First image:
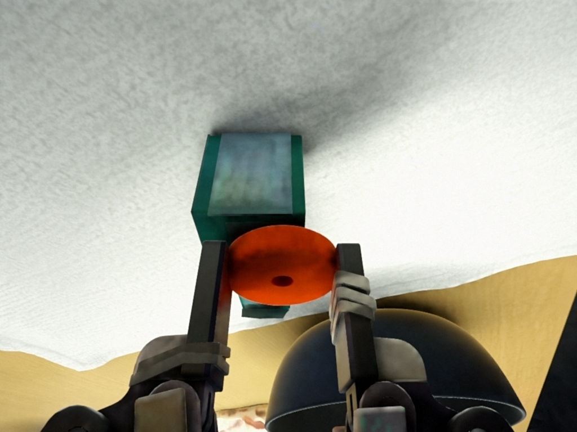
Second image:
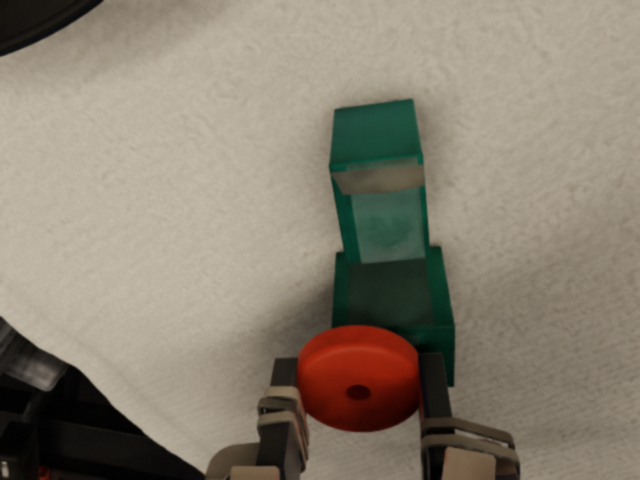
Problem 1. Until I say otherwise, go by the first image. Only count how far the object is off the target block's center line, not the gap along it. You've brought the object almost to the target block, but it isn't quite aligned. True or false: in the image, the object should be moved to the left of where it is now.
True

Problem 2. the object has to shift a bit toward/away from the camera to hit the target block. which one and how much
toward, 2.9 mm
